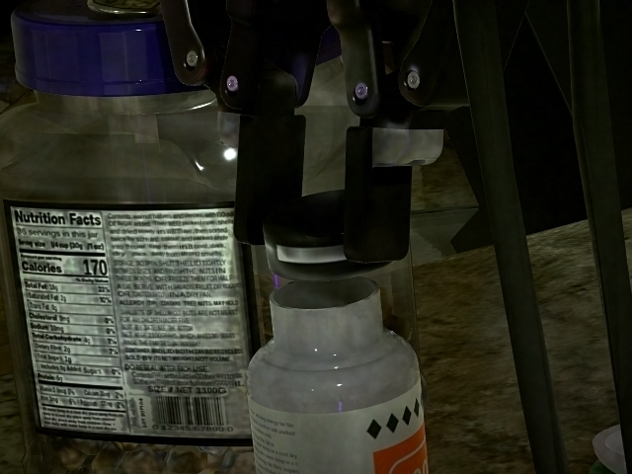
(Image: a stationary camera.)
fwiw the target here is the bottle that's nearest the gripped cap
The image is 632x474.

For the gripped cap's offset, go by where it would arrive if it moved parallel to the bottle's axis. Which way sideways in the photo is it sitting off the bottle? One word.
right
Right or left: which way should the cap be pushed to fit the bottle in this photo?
It should be pushed to the left.
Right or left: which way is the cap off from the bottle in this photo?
It's off to the right.
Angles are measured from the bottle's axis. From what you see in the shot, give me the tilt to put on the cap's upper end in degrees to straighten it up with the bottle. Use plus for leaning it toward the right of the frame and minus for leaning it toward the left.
3°
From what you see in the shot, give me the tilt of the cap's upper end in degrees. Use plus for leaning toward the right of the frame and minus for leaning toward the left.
-3°
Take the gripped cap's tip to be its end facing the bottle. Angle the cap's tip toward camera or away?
toward
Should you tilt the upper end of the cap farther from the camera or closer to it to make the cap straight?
farther
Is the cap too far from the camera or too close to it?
Too far from the camera, by 10.3 mm.
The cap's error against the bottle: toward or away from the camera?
Away
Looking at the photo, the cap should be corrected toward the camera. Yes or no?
Yes
